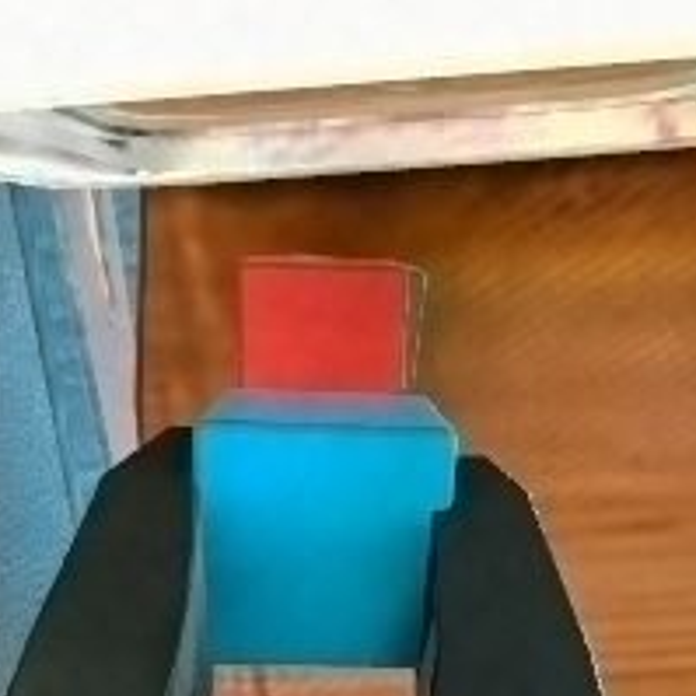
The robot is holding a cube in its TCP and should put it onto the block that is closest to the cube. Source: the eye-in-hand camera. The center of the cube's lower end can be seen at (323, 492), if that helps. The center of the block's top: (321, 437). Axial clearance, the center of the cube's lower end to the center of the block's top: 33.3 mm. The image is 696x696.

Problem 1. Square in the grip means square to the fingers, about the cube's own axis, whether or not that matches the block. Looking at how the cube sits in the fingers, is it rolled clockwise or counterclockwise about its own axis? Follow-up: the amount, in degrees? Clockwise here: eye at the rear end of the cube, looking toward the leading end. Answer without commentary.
1 degree clockwise
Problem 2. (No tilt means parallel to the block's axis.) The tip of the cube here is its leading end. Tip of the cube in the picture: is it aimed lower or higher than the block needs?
lower
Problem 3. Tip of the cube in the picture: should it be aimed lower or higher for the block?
higher
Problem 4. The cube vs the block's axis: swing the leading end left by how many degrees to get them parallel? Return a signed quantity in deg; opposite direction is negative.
0
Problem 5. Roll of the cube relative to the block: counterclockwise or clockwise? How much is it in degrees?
1 degree clockwise
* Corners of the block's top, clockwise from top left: (234, 262), (409, 266), (396, 588), (242, 587)
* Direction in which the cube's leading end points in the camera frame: [-0.04, -0.28, 0.96]
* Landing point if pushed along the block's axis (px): (323, 438)
